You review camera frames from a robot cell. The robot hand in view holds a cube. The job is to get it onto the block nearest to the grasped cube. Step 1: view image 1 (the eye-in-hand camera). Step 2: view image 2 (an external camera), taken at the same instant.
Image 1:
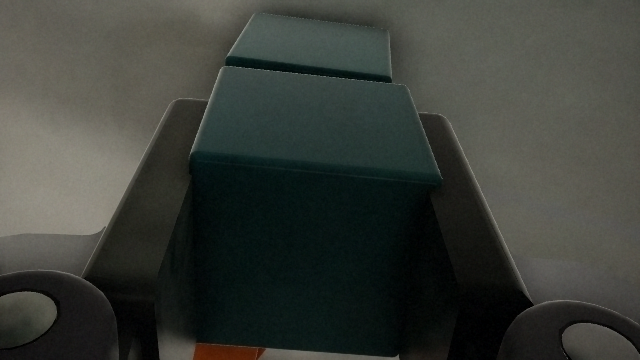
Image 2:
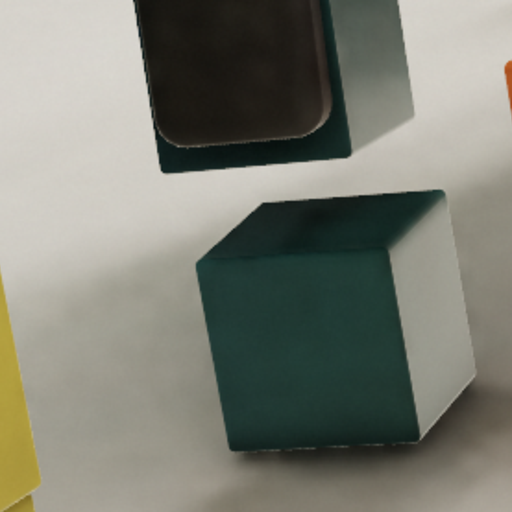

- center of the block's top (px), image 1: [300, 142]
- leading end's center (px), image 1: [305, 157]
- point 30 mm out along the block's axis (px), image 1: [274, 258]
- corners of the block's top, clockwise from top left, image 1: [223, 55], [394, 77], [369, 218], [219, 199]
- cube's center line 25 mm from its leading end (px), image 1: [304, 266]
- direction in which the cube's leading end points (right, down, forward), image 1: [-0.02, -0.51, 0.86]
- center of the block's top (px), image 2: [321, 224]
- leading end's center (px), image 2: [290, 147]
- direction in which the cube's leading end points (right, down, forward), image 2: [0.15, 0.97, 0.16]
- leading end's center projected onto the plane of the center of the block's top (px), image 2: [303, 222]
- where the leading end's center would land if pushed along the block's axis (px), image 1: [311, 127]
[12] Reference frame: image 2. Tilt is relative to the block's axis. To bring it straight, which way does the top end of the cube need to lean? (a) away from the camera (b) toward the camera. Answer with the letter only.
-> b
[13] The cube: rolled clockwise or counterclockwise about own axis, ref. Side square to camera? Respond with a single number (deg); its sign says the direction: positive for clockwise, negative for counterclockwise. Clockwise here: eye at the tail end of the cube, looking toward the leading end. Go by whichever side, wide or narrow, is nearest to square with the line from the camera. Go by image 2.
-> 22
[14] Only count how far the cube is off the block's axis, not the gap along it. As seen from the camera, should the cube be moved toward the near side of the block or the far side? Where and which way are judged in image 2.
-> near
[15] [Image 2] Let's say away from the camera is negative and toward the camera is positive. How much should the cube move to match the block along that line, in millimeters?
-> +2.5 mm
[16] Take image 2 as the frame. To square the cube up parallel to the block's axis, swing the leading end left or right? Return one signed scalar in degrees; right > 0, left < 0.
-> 1
